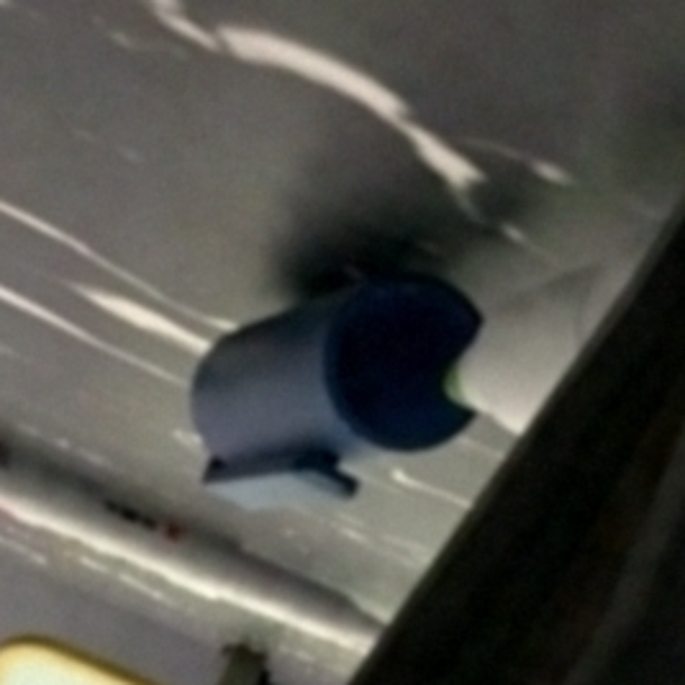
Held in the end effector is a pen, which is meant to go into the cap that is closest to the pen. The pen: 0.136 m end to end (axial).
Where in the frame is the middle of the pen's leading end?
(455, 384)
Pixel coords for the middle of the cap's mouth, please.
(410, 361)
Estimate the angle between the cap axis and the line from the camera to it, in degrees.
16°
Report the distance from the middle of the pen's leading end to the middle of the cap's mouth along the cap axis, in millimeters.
2.2 mm
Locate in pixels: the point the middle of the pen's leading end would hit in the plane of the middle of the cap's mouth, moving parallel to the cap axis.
(444, 386)
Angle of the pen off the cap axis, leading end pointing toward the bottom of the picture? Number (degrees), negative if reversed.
0
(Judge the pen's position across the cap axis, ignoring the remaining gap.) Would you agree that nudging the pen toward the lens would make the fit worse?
No
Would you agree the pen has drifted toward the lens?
No
